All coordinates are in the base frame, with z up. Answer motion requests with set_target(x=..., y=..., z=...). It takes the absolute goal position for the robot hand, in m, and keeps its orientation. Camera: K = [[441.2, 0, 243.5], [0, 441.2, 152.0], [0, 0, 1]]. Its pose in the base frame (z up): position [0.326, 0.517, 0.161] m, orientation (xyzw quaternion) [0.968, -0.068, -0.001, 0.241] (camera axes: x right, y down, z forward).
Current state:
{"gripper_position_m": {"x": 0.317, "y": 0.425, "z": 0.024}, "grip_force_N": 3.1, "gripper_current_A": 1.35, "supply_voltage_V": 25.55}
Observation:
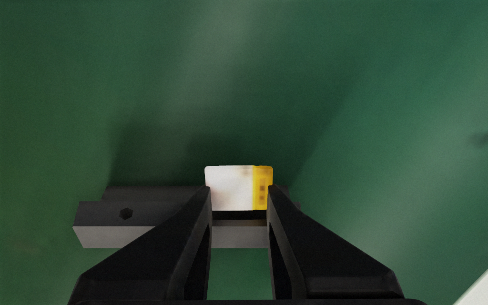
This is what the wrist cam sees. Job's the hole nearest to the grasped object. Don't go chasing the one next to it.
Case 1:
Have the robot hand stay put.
set_target(x=0.317, y=0.425, z=0.024)
